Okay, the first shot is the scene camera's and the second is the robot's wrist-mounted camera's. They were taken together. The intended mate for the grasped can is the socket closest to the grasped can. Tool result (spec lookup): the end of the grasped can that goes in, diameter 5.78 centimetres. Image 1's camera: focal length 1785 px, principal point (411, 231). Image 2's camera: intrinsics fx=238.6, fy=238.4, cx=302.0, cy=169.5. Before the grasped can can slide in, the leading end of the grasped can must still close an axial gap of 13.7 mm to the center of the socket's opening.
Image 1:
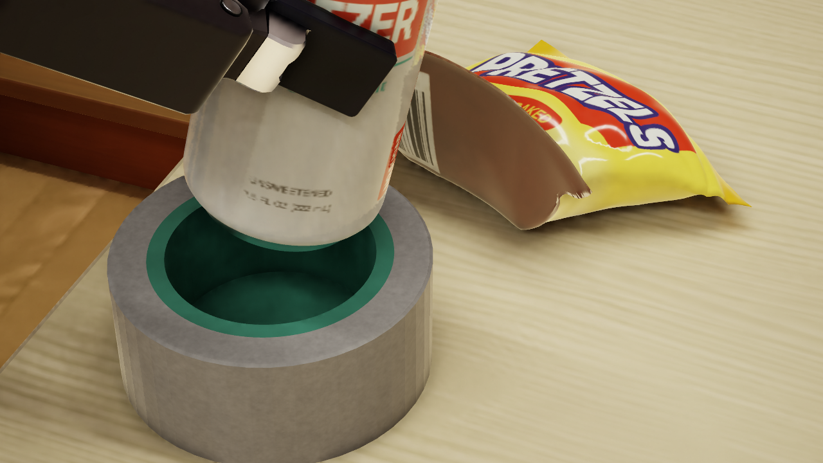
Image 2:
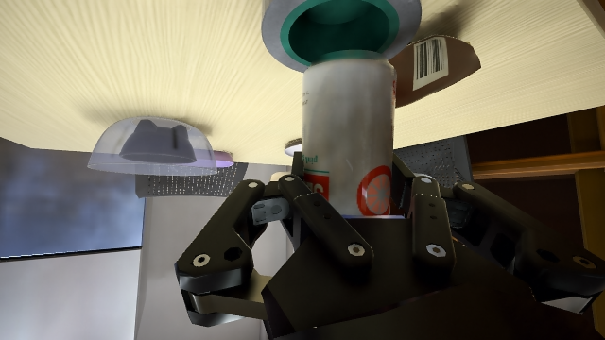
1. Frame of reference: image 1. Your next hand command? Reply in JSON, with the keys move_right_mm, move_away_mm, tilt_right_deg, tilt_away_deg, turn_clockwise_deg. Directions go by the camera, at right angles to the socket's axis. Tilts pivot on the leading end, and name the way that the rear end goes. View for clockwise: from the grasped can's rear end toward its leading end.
{"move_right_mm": -3.5, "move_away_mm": -6.9, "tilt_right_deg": -13, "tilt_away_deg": 1, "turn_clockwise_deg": 0}
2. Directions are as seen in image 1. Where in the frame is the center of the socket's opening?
(270, 252)
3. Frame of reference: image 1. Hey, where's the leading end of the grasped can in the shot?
(279, 199)
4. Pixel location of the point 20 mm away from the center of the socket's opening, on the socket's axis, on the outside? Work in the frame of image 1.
(266, 198)
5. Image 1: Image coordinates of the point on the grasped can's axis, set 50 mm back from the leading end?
(311, 56)
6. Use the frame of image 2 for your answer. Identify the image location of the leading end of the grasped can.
(348, 63)
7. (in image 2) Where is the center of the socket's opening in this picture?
(337, 39)
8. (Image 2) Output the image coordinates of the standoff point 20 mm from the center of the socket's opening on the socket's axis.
(338, 69)
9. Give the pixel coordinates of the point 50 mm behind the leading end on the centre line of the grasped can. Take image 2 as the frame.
(345, 143)
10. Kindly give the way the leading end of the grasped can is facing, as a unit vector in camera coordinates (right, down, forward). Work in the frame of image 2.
[0.01, -0.99, -0.11]
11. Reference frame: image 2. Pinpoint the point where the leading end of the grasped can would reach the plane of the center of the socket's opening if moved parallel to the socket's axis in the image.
(347, 42)
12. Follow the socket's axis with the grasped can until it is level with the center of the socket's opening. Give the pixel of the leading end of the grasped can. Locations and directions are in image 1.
(281, 236)
